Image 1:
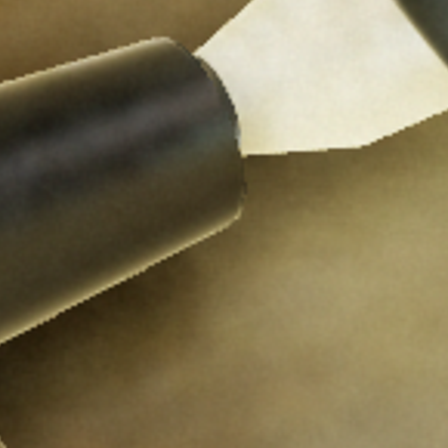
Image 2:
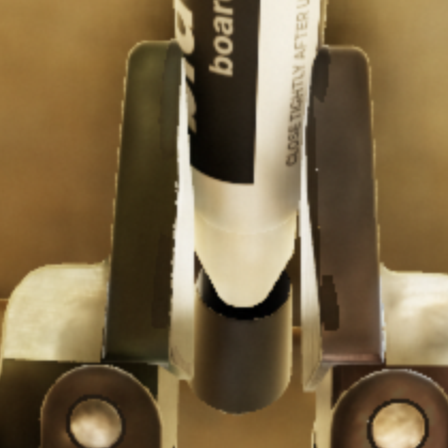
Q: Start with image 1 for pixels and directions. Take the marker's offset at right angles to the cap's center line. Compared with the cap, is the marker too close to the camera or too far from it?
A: Too close
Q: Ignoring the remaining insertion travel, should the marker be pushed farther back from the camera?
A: Yes.
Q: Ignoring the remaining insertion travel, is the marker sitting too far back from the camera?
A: No.
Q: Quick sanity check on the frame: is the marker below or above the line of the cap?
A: Above
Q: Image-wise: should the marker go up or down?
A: Down
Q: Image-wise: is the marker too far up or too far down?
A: Too far up
